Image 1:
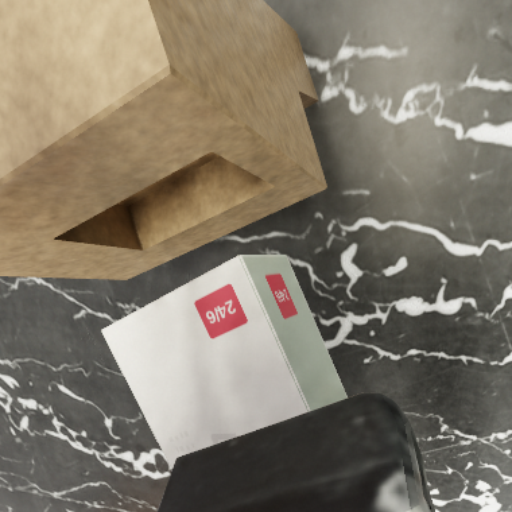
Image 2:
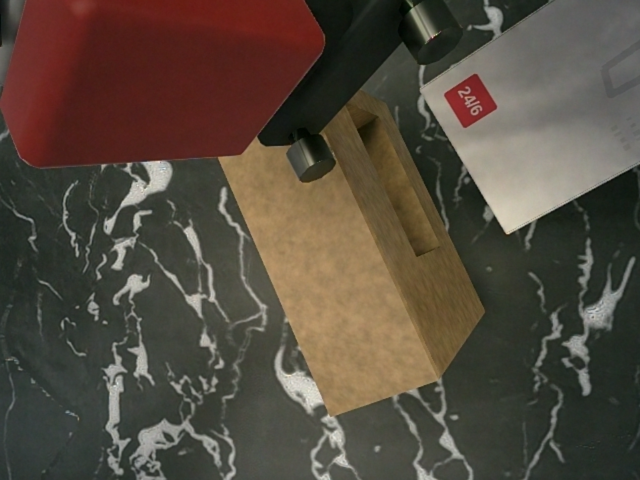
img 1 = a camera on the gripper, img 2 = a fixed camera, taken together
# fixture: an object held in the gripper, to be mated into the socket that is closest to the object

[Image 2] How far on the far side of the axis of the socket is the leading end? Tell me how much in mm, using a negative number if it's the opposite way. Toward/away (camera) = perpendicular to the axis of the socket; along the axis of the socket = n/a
8.3
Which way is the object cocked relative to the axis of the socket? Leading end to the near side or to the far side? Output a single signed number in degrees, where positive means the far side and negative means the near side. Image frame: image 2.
-5
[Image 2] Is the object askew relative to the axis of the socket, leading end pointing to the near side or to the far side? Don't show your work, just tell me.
near side
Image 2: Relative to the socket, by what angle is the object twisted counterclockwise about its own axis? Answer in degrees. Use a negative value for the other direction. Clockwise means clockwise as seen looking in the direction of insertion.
0
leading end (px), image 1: (197, 290)
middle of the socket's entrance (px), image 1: (169, 211)
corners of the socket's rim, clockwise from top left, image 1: (52, 239), (211, 151), (275, 186), (142, 250)
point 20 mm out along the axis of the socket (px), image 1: (193, 279)
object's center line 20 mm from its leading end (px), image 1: (224, 348)
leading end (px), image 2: (466, 165)
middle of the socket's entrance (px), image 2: (395, 179)
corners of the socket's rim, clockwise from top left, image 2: (343, 100), (378, 116), (441, 247), (416, 257)
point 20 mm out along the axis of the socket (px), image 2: (450, 150)
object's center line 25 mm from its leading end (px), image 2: (537, 123)
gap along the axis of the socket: 21.4 mm
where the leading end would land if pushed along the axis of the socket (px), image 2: (409, 194)
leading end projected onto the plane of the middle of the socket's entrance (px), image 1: (174, 223)
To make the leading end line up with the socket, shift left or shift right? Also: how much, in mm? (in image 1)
0.2 mm left
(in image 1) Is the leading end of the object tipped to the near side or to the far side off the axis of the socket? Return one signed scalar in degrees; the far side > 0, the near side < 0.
-1
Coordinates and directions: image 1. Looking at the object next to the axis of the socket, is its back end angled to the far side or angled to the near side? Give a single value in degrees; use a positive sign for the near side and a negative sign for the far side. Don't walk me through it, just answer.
-1
